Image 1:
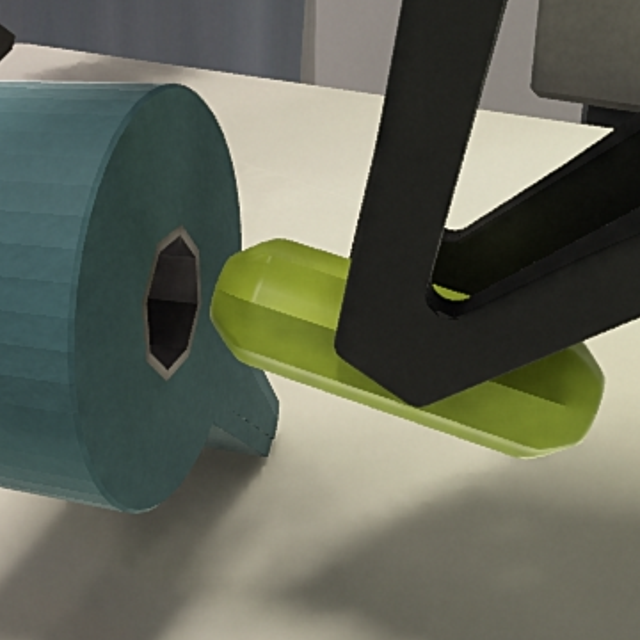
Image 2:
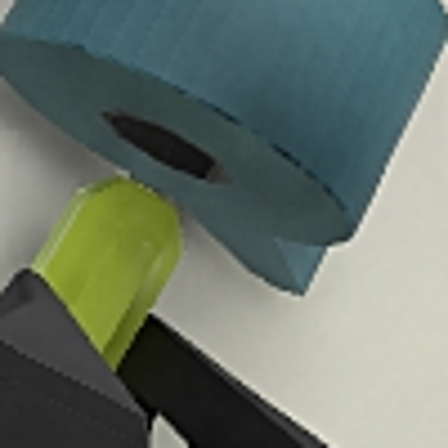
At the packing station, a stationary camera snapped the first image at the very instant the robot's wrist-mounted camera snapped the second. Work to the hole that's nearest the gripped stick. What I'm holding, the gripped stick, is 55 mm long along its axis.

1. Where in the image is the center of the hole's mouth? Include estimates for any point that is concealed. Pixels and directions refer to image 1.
(173, 303)

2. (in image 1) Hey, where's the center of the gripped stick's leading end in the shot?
(222, 287)

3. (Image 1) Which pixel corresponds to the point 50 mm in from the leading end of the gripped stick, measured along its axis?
(558, 398)

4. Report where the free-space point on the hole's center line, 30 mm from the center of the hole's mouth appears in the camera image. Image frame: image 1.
(366, 323)

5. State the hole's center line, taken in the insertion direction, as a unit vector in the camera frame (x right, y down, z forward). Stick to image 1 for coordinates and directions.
[-0.92, -0.12, 0.37]

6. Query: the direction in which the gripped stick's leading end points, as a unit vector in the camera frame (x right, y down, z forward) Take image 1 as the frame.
[-0.92, -0.32, 0.22]

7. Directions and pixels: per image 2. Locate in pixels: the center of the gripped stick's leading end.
(148, 190)

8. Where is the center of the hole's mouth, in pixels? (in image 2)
(166, 147)

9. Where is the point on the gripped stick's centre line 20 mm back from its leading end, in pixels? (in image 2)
(83, 300)

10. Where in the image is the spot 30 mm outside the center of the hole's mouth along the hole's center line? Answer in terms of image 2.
(77, 313)

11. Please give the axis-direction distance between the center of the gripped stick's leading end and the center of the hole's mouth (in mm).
8.3 mm

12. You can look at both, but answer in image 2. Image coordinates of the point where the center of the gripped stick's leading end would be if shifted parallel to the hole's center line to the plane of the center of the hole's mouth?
(172, 145)

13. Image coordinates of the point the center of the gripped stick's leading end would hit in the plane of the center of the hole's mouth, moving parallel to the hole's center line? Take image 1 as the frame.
(171, 282)

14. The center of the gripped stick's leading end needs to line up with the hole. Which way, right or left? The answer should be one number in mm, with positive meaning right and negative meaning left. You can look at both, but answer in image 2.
-0.7

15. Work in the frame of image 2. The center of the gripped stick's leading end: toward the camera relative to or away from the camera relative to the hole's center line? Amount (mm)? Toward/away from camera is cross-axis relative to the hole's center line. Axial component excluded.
toward, 3.5 mm

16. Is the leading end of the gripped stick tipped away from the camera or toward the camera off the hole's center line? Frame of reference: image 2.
toward

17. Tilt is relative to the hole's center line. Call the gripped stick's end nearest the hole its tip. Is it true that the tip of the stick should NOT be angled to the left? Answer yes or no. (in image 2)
no

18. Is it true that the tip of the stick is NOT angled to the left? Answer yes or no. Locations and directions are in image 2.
yes
